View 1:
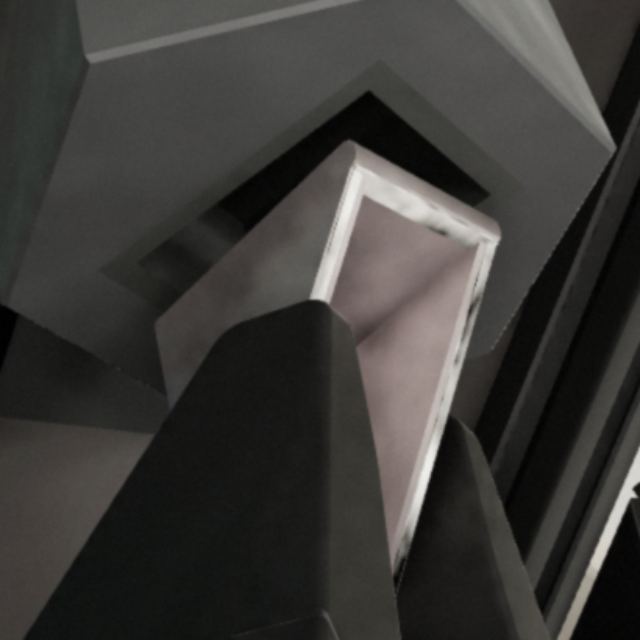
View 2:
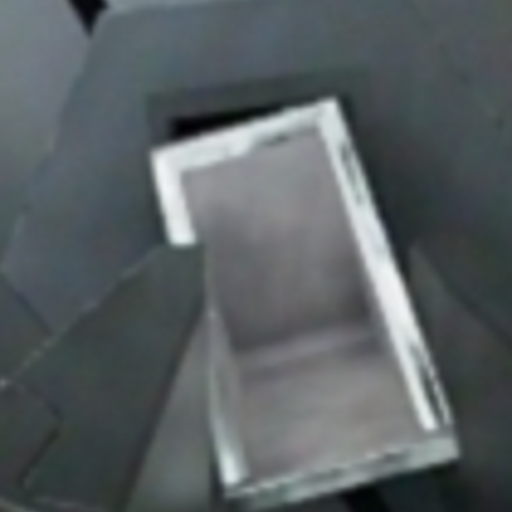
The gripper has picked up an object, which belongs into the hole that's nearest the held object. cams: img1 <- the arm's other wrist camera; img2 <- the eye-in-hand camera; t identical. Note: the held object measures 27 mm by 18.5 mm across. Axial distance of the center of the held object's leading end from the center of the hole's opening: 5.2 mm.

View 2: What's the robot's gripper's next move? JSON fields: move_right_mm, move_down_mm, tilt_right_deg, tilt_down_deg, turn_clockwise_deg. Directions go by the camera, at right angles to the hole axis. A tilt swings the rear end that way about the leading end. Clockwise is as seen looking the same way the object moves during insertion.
{"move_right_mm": 0.0, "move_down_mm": -0.2, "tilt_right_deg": 0, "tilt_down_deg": 0, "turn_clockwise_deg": 9}
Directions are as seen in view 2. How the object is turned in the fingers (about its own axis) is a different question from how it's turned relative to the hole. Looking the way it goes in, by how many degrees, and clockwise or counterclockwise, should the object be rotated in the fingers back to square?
It should be rotated 15.3° clockwise back to square.
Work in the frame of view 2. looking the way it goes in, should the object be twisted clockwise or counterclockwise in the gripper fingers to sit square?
clockwise
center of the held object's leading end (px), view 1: (325, 268)
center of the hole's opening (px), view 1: (316, 228)
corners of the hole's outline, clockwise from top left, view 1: (135, 263), (368, 90), (491, 194), (271, 348)
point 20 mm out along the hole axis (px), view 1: (360, 390)
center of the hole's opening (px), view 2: (275, 238)
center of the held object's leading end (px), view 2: (277, 250)
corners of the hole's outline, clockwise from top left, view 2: (166, 119), (352, 94), (381, 354), (201, 375)
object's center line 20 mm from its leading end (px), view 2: (291, 298)
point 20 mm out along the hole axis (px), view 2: (286, 283)
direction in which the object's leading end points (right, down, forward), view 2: [0.03, -0.15, 0.99]
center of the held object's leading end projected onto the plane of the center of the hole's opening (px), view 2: (275, 240)
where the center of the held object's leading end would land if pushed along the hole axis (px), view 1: (314, 229)
